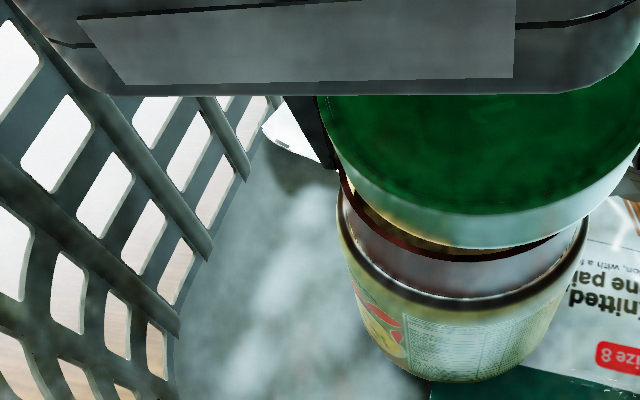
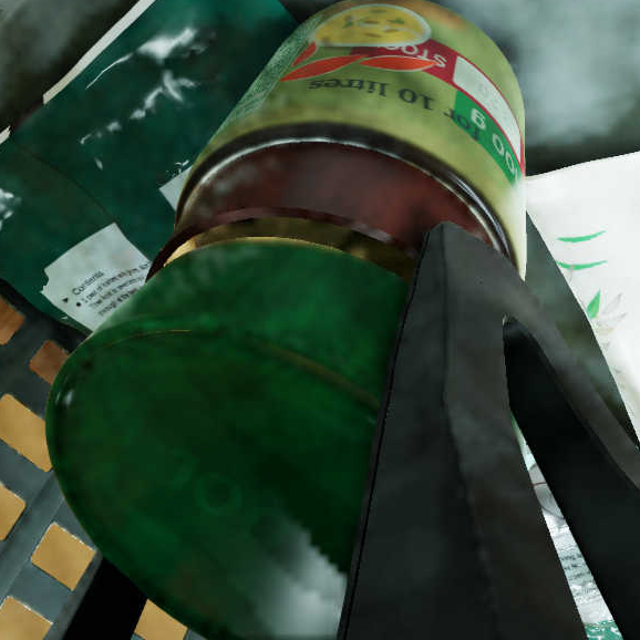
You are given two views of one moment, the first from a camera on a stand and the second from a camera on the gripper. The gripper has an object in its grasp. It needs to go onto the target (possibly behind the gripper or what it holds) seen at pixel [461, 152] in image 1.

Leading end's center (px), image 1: [478, 111]
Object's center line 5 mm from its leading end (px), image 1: [478, 99]
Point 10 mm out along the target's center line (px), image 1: [463, 124]
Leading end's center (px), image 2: [307, 422]
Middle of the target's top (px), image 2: [311, 353]
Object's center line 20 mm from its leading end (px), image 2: [254, 526]
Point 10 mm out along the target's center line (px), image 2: [295, 403]
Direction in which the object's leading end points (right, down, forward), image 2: [0.34, -0.45, 0.83]
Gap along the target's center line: 0.009 m
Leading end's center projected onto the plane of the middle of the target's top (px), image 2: [320, 377]
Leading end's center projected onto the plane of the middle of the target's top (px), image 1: [475, 137]
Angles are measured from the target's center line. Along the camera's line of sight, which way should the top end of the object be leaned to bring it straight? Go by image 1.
Away from the camera
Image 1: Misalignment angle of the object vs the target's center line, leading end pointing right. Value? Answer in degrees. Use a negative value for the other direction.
3
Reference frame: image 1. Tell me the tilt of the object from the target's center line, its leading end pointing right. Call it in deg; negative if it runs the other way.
3
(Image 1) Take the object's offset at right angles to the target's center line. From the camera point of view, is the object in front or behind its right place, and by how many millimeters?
Behind, 5 mm
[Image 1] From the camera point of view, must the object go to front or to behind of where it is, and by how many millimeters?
To front, 5 mm
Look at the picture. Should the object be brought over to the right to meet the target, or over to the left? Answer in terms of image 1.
left
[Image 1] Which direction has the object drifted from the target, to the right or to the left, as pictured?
It has drifted to the right.
